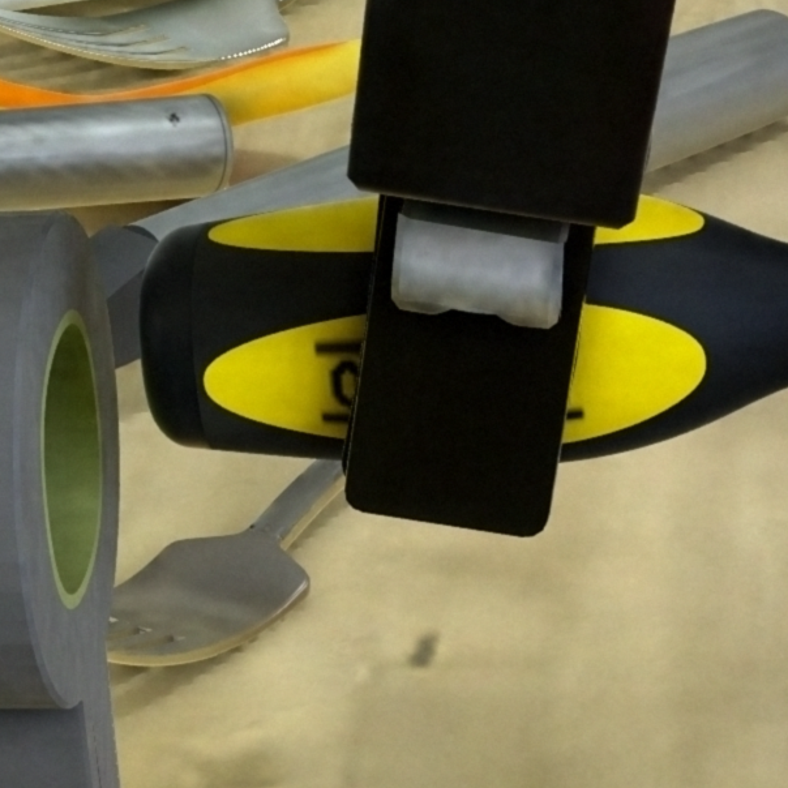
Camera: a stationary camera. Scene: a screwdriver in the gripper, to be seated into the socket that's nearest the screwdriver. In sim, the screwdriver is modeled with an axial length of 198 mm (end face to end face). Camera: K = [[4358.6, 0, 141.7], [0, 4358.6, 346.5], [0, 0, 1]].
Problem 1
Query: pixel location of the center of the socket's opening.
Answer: (72, 458)
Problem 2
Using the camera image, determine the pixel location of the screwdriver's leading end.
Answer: (144, 338)
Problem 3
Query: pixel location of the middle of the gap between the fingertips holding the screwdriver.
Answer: (454, 439)
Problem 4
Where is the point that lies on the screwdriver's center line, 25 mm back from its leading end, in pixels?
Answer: (378, 329)
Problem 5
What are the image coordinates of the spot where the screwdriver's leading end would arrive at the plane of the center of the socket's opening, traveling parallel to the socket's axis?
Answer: (62, 339)
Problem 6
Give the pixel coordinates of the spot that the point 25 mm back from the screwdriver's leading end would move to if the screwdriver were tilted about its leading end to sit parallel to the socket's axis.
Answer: (378, 333)
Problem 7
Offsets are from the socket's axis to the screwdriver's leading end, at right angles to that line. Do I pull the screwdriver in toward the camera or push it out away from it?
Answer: Push it out away from the camera, 4.3 mm.
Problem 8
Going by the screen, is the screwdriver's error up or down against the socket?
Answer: The error is up on the screen.
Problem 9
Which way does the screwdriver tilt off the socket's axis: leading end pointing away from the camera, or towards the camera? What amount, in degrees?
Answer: 0°
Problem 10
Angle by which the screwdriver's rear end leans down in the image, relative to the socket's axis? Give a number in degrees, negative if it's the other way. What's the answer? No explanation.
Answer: -1
